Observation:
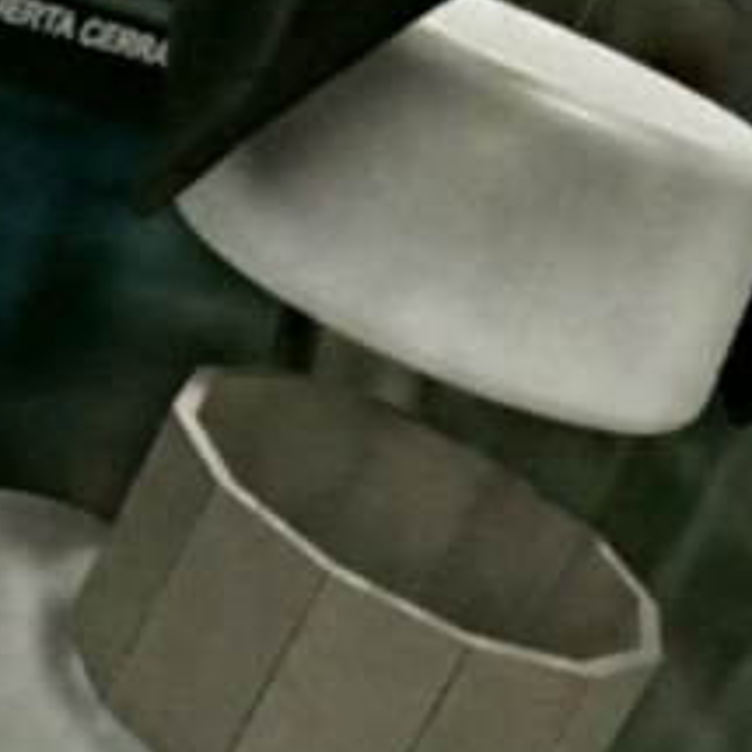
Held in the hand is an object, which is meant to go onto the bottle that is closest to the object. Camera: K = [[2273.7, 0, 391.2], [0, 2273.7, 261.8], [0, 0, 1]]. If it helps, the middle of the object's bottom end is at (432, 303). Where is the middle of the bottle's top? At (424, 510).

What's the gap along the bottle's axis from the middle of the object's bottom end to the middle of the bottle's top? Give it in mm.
8.7 mm
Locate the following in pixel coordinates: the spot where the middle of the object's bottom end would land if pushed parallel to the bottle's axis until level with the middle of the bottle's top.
(378, 402)
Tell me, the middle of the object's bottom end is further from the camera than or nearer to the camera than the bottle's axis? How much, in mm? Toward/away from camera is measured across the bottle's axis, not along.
further, 16.5 mm
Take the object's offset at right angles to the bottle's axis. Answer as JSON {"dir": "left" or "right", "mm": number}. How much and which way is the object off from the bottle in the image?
{"dir": "left", "mm": 6.5}
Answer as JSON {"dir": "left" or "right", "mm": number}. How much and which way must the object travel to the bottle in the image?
{"dir": "right", "mm": 6.5}
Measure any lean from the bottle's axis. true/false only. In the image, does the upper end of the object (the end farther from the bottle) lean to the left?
true
